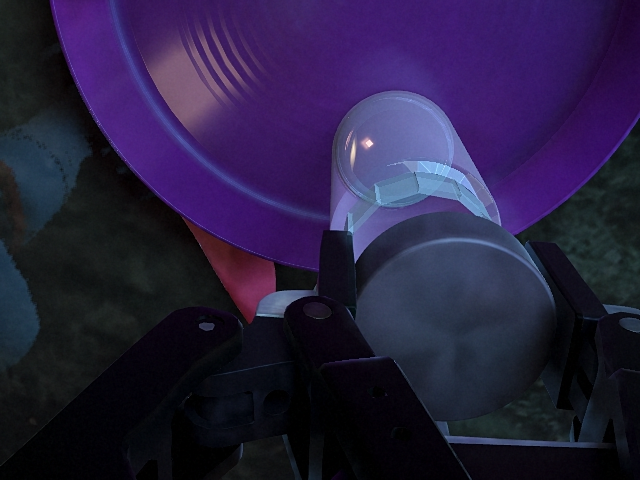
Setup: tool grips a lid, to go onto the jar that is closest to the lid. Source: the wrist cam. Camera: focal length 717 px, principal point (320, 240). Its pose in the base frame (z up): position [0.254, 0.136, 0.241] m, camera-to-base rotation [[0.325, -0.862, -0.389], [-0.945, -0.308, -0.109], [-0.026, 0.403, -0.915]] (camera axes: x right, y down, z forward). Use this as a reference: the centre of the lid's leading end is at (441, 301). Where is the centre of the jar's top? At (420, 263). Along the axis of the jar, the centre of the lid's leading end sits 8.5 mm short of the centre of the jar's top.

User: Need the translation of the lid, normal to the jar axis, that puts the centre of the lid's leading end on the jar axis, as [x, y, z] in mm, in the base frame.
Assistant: [3.6, 5.4, 0.0]
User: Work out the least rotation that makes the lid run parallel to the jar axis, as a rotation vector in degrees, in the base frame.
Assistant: [0, -1, 0]
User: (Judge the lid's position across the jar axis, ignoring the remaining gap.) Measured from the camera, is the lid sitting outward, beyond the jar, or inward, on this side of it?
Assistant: Outward
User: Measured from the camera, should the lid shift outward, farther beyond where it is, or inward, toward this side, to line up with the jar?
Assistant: Inward
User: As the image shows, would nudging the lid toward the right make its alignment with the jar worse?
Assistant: Yes
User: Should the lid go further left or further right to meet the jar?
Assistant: left
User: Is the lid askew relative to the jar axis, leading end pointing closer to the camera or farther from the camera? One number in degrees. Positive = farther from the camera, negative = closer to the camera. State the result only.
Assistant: 1.0
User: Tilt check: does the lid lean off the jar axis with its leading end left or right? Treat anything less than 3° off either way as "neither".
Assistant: neither
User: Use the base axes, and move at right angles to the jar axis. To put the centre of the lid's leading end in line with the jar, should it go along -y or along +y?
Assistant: +y
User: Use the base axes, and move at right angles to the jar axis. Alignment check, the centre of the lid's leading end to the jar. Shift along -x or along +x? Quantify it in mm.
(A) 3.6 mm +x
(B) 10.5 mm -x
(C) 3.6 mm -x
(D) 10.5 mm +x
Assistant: A
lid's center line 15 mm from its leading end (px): (451, 336)
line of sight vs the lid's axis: 28.7°
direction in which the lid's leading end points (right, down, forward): [0.01, -0.38, 0.92]
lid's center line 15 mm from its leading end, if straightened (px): (450, 337)
